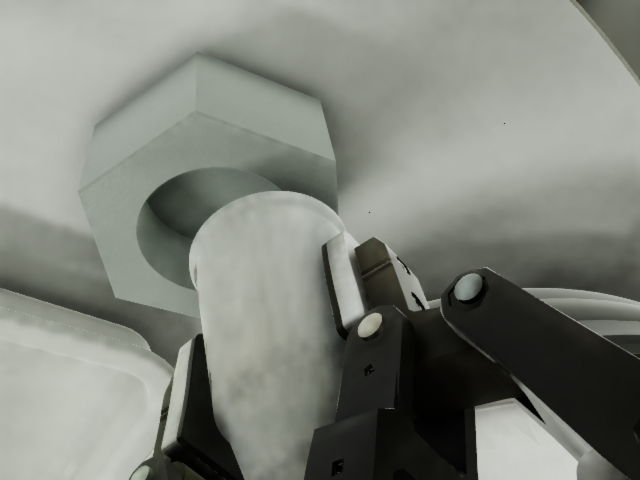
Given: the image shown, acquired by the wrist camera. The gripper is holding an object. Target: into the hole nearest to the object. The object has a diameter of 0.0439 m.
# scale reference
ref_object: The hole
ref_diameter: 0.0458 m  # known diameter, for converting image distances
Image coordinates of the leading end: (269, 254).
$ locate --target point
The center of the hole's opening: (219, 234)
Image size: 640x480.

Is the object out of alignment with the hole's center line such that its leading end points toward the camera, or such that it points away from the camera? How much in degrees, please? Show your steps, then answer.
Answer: Leading end at (269, 254)
50 mm back along its center line: (304, 401)
If it were straight, that would be at (285, 405)
The difference has a component of 1.2 px toward the camera
At about 2.8 px/mm, that's 1.2 / 2.8 = 0.4 mm
Its back end leans asin(0.4 / 50) = 0° that way
Answer: 0°

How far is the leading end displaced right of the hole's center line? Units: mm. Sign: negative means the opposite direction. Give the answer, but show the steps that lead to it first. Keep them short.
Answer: Leading end at (269, 254), hole at (219, 234)
Gap along the axis ≈ 10.2 mm
Pushed straight in, it lands at (267, 231)
Its miss has a component of 48.1 px right
Scale that way ≈ 3.53 px/mm
Offset = 48.1 / 3.53 = 13.6 mm
Answer: +13.6

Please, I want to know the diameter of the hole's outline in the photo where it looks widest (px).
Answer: 163 px

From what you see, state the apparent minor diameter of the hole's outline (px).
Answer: 125 px

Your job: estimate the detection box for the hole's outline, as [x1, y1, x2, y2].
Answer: [136, 167, 299, 292]

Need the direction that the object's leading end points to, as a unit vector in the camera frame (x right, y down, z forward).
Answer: [-0.21, -0.62, 0.75]

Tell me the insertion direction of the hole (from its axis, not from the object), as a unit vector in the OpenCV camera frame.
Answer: [-0.13, -0.64, 0.76]
